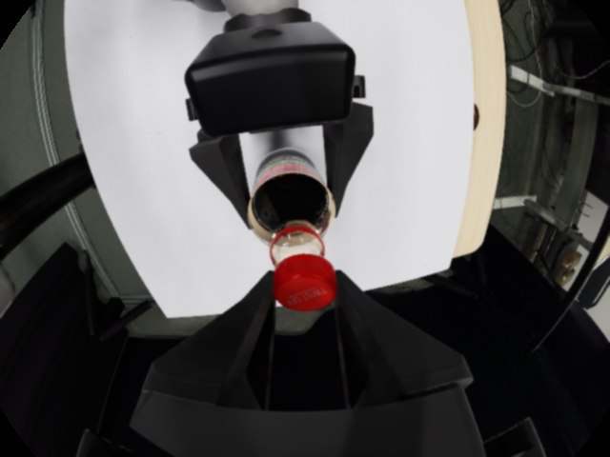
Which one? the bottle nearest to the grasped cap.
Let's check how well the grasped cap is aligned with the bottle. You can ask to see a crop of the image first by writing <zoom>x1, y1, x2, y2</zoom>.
<zoom>250, 220, 350, 320</zoom>
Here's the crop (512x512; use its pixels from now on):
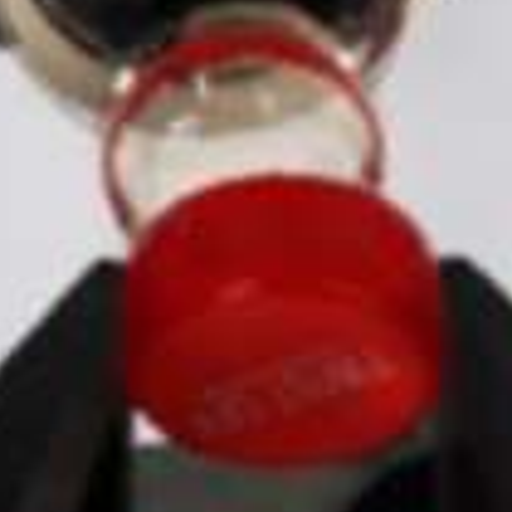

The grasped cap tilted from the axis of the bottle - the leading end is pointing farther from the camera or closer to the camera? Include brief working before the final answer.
If it were straight, the grasped cap would be seen about 41° from end-on
It's seen about 49° from end-on
Its back end leans 49 - 41 = 8° farther from the camera, so its leading end points closer to the camera
=> closer

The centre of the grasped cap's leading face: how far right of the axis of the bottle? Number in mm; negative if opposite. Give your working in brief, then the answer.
Leading end at (281, 282), bottle at (255, 241)
Gap along the axis ≈ 6.6 mm
Pushed straight on, it lands at (273, 239)
Its miss has a component of 18.9 px right
Scale that way ≈ 10.1 px/mm
Offset = 18.9 / 10.1 = 1.9 mm
=> 1.9

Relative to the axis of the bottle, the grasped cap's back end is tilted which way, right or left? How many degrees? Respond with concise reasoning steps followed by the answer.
Leading end at (281, 282)
10 mm back along its center line: (283, 365)
If it were straight, that would be at (294, 355)
The difference has a component of 12.6 px left
At about 11.25 px/mm, that's 12.6 / 11.25 = 1.1 mm
Its back end leans asin(1.1 / 10) = 6° that way, so its leading end points right
=> 6° left
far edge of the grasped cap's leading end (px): (298, 375)
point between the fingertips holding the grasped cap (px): (281, 308)
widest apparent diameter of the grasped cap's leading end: 312 px
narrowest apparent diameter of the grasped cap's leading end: 206 px
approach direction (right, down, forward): [-0.11, -0.50, 0.86]
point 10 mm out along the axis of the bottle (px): (265, 308)
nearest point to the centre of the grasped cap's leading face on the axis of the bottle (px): (261, 285)
